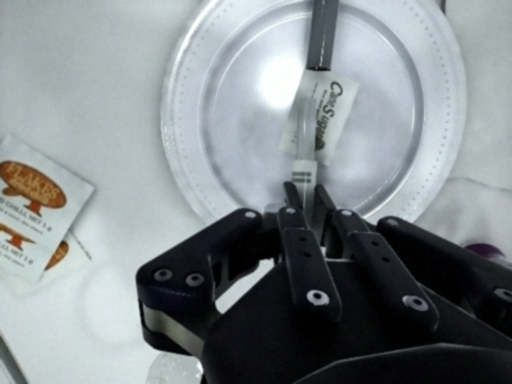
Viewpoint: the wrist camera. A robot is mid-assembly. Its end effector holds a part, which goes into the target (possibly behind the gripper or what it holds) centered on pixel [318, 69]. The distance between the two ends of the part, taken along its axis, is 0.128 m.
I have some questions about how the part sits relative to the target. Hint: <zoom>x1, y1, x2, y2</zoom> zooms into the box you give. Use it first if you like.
<zoom>240, 30, 380, 170</zoom>
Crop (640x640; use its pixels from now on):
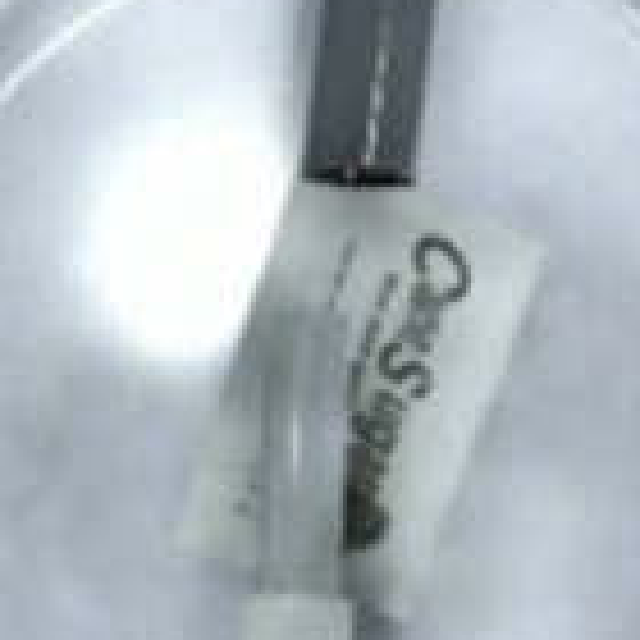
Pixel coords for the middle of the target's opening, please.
[357, 178]
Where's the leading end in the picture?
[309, 320]
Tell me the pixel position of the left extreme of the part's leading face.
[266, 320]
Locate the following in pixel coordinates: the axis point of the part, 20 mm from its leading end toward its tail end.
[300, 475]
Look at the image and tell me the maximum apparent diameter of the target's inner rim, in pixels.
111 px
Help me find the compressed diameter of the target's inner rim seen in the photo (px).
17 px
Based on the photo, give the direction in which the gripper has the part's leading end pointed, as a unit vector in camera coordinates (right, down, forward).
[0.05, -1.00, -0.02]
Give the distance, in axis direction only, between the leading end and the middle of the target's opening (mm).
17.7 mm
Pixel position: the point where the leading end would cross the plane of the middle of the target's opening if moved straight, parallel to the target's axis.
[326, 172]
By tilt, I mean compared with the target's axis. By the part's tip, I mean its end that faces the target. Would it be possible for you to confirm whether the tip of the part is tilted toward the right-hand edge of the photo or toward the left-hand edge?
It is tilted toward the left-hand edge.
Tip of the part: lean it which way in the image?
Right
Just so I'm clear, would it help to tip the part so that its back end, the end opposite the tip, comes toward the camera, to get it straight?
No
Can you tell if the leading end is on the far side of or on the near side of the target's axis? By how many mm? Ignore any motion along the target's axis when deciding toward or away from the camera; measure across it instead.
Unclear from this view: probably between 6.0 mm to the near side and 9.0 mm to the far side. A closer look or another angle would help.
